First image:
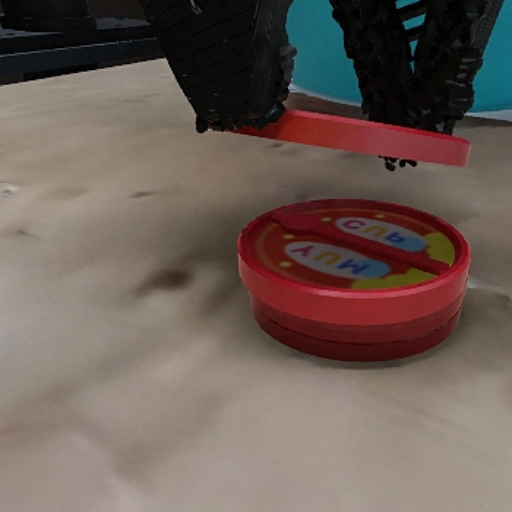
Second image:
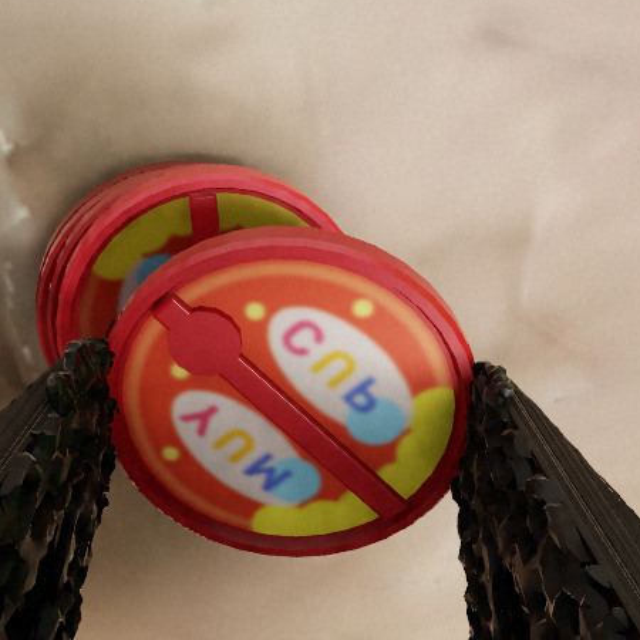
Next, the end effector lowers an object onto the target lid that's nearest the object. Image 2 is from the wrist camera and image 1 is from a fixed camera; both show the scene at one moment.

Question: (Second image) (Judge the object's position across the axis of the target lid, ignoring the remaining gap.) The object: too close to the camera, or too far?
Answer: Too far
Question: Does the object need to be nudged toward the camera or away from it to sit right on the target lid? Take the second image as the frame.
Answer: Toward it
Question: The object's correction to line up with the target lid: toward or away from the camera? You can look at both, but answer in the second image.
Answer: Toward
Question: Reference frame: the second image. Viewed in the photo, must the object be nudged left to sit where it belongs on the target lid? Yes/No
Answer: Yes
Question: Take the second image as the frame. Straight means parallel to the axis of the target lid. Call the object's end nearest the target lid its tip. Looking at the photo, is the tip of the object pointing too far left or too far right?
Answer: It's pointing too far right.
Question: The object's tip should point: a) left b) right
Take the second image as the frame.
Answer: a
